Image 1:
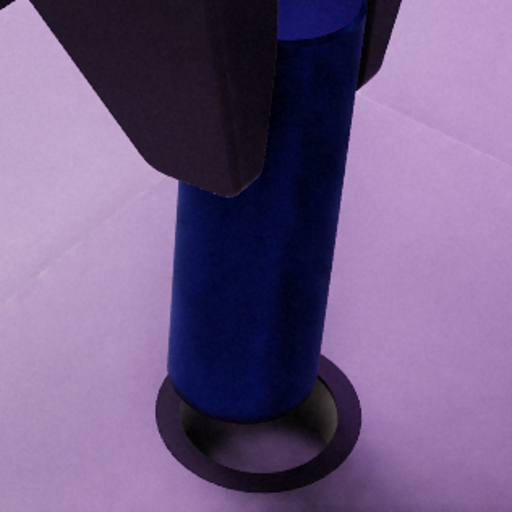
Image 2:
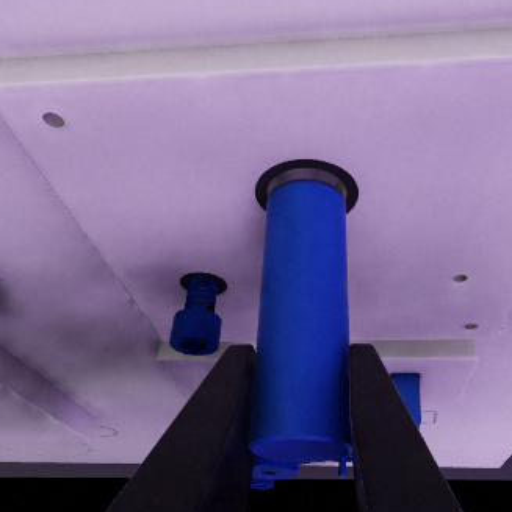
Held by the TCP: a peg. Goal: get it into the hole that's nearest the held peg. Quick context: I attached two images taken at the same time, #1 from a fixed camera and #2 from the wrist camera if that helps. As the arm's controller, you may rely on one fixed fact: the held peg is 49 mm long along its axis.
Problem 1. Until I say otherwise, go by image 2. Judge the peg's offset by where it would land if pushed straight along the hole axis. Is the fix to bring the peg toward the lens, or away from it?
Away from the lens, 2.8 mm.

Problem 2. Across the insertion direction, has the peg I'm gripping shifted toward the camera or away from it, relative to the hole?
It has shifted toward the camera.
